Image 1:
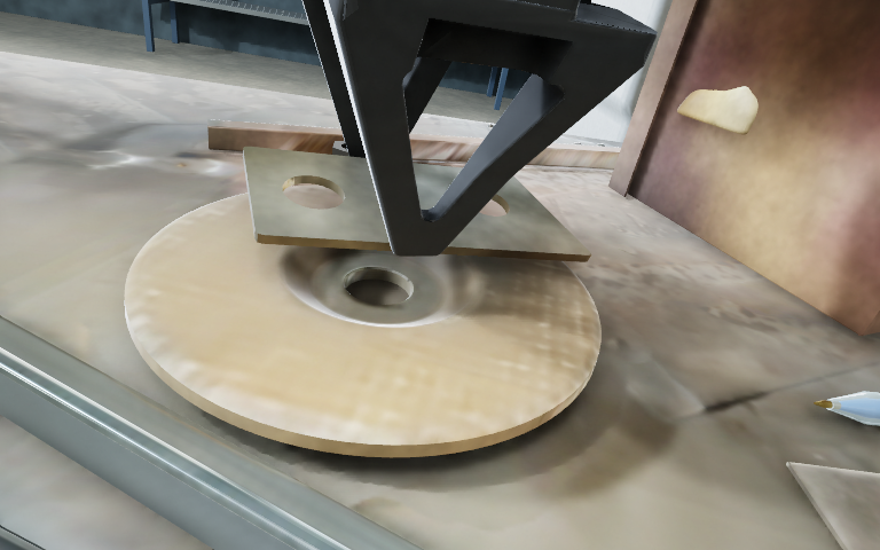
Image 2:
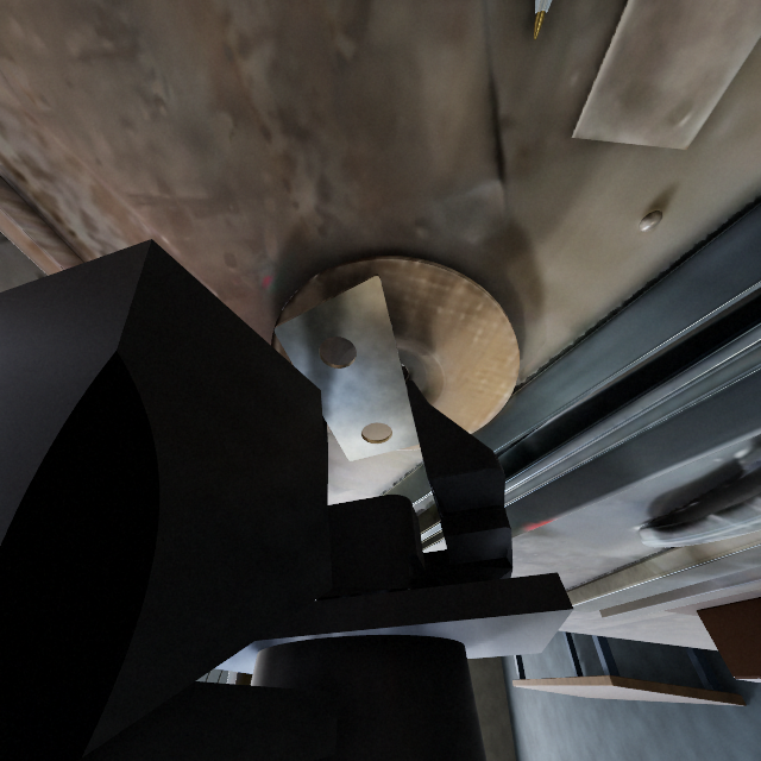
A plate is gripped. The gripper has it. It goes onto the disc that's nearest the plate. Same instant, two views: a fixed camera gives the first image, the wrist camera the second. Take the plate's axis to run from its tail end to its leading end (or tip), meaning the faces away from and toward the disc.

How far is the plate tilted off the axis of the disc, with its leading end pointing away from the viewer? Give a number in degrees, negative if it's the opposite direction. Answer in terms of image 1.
+8

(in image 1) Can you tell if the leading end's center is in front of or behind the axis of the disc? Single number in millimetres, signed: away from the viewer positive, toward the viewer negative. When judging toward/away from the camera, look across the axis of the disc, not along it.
+15

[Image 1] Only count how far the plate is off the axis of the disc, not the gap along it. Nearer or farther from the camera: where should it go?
nearer

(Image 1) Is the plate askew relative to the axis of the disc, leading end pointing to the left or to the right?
Left

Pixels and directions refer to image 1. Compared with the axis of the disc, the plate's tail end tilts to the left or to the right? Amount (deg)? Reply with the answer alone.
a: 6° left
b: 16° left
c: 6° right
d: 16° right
c

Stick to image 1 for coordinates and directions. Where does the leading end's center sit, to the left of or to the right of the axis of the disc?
Right

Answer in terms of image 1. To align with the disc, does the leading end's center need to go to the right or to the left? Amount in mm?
Left, 9 mm
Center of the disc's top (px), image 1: (382, 267)
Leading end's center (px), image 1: (418, 209)
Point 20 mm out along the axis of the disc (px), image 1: (390, 210)
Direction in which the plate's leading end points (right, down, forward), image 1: [-0.26, 0.76, 0.60]
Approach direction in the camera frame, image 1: [-0.17, 0.85, 0.49]
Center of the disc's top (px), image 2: (389, 382)
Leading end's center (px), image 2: (360, 387)
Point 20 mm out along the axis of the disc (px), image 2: (386, 407)
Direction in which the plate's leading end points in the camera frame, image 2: [-0.04, -0.61, 0.80]
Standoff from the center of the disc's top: 16 mm
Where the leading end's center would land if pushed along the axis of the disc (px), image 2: (364, 368)
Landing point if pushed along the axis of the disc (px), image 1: (412, 249)

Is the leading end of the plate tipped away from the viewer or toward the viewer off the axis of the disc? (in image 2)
Away

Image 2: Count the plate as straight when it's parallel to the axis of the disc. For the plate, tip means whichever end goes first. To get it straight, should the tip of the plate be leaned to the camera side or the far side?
Lean it 6° to the camera side.
